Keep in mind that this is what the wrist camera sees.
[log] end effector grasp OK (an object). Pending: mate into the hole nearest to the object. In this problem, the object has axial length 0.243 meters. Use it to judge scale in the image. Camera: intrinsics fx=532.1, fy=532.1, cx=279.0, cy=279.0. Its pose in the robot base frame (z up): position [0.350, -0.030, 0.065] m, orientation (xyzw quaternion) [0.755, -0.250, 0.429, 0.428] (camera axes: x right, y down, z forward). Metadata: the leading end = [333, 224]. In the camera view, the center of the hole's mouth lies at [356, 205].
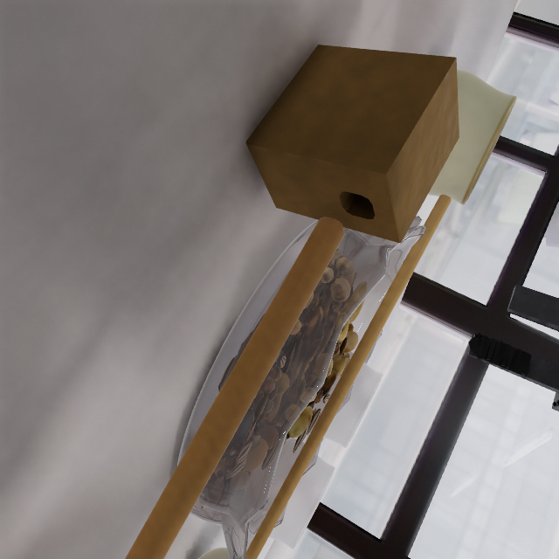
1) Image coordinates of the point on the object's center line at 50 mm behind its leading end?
[240, 390]
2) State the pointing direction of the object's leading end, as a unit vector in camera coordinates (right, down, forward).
[0.48, -0.82, 0.31]
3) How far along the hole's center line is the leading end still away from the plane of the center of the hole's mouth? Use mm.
10 mm
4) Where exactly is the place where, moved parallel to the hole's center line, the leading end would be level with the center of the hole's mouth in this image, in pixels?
[350, 197]
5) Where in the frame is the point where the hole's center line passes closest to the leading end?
[340, 232]
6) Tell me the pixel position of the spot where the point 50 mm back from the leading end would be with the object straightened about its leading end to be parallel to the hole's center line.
[233, 385]
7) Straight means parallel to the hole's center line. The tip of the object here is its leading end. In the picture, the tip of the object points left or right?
left
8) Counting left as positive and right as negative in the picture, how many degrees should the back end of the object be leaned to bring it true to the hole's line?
2°
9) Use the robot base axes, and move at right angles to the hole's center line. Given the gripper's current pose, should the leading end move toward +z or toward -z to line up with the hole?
+z
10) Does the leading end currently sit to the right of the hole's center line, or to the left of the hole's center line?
left
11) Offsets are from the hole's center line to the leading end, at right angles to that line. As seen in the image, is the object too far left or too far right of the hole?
Too far left
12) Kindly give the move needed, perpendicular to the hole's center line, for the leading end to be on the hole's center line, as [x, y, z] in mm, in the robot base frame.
[0.3, -2.4, 2.2]
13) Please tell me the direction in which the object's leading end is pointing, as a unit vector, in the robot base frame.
[0.99, 0.14, -0.03]
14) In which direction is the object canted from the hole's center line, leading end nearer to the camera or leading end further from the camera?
nearer
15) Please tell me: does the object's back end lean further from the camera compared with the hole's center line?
yes
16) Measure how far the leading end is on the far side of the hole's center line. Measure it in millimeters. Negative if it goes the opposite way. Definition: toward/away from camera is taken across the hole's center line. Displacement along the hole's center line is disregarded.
-2
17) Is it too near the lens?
Yes
